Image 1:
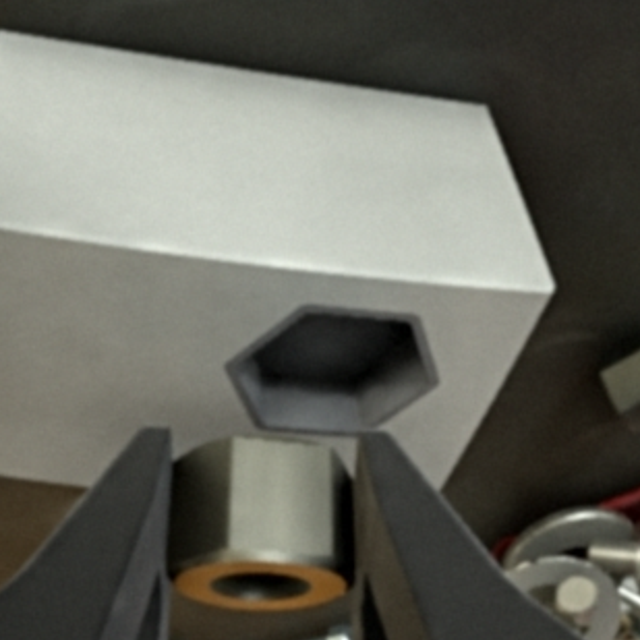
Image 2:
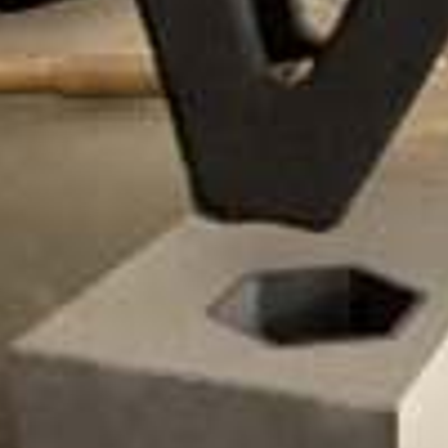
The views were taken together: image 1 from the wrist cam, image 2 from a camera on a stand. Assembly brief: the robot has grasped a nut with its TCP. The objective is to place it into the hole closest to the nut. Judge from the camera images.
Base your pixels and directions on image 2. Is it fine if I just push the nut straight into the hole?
Not yet. Tilt the nut's back end 11 degrees to the right and 6 degrees nearer to the camera, pivoting on its leading end. Shift the nut 3 mm to the right and 9 mm nearer to the camera. Then push it straight in.
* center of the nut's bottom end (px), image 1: (263, 467)
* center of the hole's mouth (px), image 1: (334, 376)
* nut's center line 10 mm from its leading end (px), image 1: (261, 556)
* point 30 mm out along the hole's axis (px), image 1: (369, 625)
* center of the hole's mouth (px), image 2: (318, 303)
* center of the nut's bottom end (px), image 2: (285, 200)
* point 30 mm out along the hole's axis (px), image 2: (304, 14)
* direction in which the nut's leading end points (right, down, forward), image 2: [0.29, 0.94, 0.20]
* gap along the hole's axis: 8 mm
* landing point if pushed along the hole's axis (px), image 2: (288, 273)
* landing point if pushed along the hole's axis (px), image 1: (258, 406)
